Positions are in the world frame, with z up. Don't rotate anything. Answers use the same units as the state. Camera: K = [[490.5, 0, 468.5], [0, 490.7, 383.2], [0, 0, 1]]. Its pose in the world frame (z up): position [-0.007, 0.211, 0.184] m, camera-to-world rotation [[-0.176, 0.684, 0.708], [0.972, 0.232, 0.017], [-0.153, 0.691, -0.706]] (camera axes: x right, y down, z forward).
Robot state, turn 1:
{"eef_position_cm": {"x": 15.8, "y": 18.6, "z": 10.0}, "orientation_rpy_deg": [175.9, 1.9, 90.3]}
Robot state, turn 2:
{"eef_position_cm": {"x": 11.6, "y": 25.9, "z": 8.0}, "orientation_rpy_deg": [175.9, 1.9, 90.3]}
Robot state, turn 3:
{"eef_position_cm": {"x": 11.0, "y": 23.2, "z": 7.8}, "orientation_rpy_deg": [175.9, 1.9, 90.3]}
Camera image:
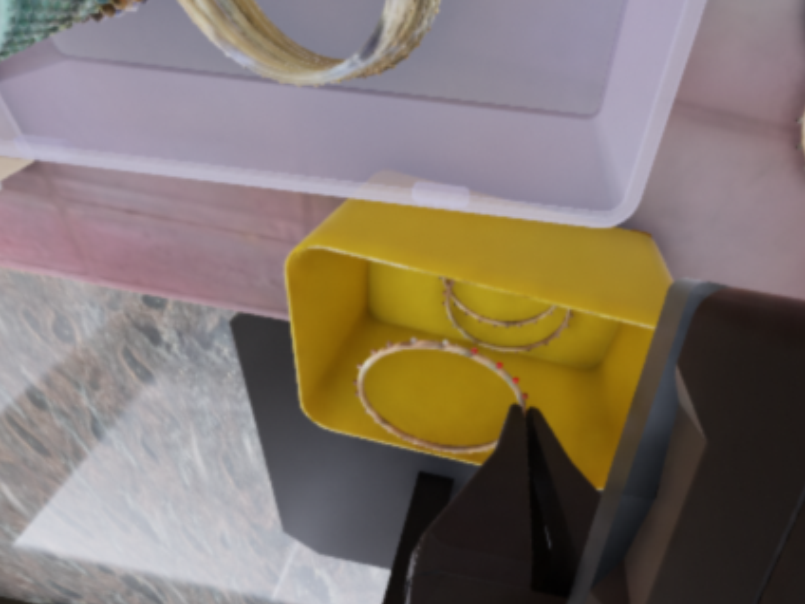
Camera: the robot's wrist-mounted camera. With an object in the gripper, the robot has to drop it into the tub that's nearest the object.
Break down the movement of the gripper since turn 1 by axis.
{"x": -4.8, "y": 4.6, "z": -2.2}
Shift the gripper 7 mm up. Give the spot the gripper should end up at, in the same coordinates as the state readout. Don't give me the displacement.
{"x": 11.0, "y": 23.2, "z": 8.5}
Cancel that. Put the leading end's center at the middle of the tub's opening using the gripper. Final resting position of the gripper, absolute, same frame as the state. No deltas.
{"x": 11.0, "y": 24.2, "z": 6.9}
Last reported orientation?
[175.9, 1.9, 90.3]
